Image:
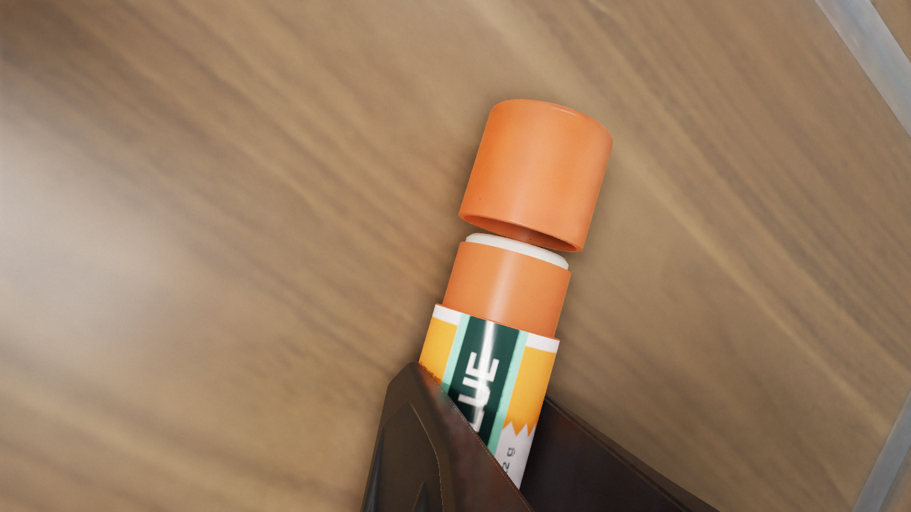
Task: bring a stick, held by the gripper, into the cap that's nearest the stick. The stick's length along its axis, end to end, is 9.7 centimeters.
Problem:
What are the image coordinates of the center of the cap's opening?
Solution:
[519, 233]
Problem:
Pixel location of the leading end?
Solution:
[518, 247]
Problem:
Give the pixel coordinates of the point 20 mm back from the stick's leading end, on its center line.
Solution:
[492, 336]
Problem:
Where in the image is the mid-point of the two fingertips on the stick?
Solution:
[462, 384]
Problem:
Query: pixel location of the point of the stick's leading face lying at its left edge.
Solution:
[467, 233]
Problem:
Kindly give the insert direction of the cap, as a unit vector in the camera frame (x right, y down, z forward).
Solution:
[0.29, -0.96, 0.05]
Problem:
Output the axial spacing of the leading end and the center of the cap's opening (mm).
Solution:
2.7
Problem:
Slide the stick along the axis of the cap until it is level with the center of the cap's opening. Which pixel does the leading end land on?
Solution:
[521, 235]
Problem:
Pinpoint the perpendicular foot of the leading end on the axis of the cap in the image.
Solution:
[515, 245]
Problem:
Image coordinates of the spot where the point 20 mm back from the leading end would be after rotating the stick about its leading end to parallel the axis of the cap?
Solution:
[491, 336]
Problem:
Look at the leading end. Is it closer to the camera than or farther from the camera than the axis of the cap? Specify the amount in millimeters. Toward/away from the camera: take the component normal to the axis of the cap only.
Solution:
1.9 mm farther
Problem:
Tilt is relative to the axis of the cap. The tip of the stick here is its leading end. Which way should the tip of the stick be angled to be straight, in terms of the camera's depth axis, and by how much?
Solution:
Toward the camera, 1.8°
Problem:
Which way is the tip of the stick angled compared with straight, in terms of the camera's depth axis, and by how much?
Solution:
Away from the camera, 1.8°
